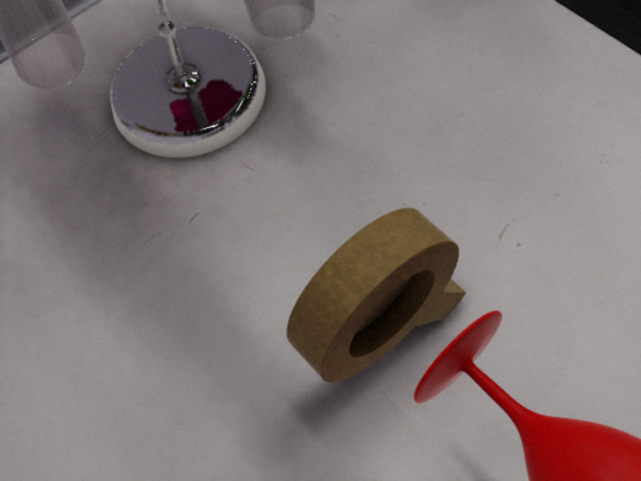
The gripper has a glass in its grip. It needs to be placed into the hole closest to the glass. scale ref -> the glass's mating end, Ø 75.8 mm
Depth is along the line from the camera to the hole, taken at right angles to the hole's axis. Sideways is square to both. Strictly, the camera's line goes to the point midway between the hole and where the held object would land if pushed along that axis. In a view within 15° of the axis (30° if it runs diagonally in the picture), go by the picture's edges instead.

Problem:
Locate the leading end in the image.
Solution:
(456, 356)

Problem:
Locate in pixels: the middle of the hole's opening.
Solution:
(392, 314)

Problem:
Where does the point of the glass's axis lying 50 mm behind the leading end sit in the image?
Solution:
(519, 414)

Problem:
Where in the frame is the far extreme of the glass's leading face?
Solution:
(465, 365)

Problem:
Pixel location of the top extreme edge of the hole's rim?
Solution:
(433, 272)

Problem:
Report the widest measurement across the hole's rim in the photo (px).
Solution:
117 px

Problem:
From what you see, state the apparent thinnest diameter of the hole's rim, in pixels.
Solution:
34 px

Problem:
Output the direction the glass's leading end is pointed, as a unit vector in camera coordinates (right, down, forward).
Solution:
[-0.65, -0.62, 0.44]

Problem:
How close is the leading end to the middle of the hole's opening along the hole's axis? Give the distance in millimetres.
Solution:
50.8 mm

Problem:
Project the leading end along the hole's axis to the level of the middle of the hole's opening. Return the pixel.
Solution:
(399, 300)

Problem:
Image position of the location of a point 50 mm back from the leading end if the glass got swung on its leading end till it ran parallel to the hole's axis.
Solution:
(519, 415)

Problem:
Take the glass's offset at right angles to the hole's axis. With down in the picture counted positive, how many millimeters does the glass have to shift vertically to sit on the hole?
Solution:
9.3 mm

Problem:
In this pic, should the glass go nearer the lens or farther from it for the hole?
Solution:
Farther

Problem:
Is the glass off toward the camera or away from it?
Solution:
toward

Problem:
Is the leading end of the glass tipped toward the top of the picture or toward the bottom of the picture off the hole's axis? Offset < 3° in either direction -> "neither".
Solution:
neither

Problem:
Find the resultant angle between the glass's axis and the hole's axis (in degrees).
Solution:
1°
